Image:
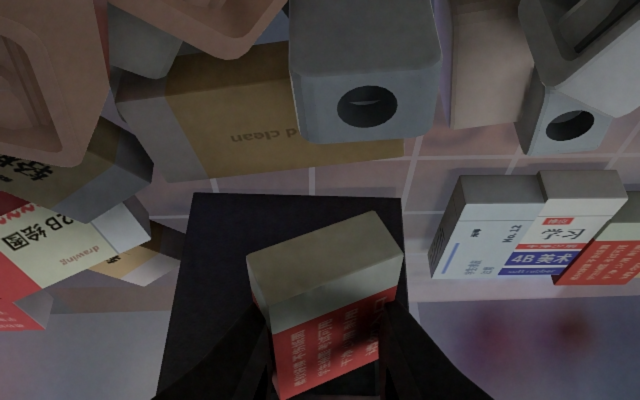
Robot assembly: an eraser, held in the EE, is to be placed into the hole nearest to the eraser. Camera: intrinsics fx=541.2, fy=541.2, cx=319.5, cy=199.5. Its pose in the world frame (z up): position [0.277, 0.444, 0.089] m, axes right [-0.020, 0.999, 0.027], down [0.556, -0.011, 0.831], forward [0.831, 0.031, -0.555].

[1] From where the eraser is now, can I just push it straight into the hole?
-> No. Tilt the eraser's rear end 7 degrees toward the camera, pivoting on its leading end. Twist it 26 degrees clockwise, as seen from its rear end. Then push it straight in.
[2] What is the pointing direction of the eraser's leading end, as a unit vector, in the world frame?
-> [0.99, 0.01, 0.12]
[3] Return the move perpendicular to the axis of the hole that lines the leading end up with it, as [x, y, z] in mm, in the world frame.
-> [0.0, -0.8, 0.1]
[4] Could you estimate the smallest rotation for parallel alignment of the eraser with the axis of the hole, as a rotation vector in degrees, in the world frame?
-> [0, 7, 0]
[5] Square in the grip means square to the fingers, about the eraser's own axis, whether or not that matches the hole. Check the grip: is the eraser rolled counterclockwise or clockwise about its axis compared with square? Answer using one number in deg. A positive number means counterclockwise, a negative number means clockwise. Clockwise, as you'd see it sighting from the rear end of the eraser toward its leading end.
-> 26
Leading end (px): (322, 357)
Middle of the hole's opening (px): (319, 363)
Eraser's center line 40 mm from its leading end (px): (324, 266)
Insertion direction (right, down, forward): [-0.01, 0.56, 0.83]
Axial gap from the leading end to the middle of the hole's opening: 4 mm
